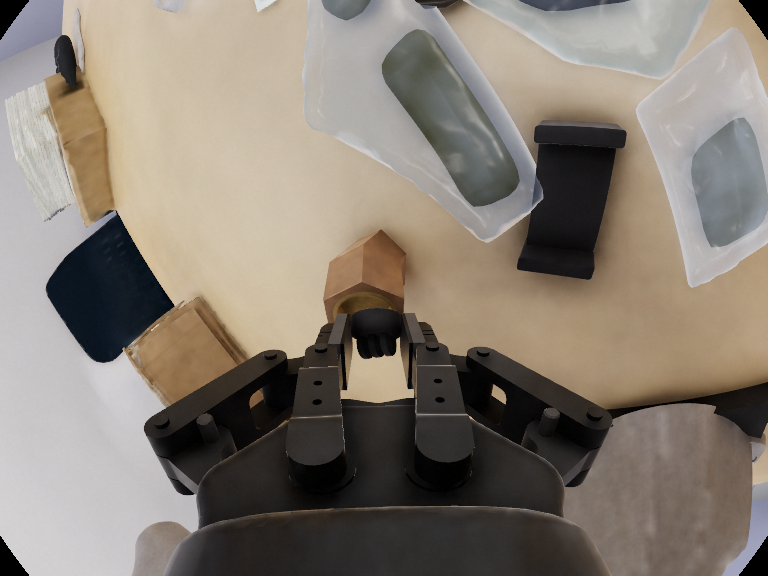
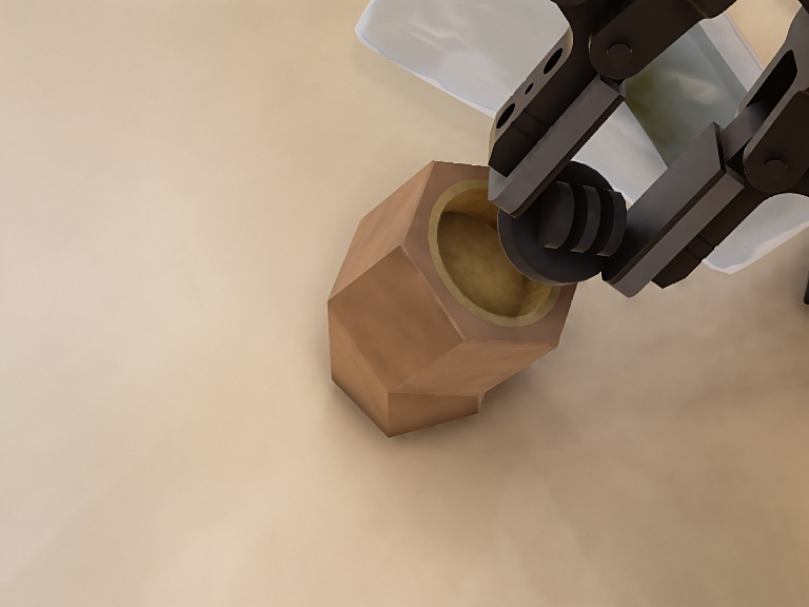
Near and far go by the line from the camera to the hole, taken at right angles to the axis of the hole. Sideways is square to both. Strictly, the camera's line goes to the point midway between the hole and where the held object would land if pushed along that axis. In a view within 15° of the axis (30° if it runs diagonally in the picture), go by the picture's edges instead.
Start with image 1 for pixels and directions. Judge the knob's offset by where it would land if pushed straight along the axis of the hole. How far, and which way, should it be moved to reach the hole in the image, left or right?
6.2 mm left
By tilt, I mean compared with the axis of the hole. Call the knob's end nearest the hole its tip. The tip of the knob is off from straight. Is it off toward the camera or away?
toward
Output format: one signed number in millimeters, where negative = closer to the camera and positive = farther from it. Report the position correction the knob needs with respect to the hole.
8.0
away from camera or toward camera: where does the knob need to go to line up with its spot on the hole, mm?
away from camera, 8.0 mm
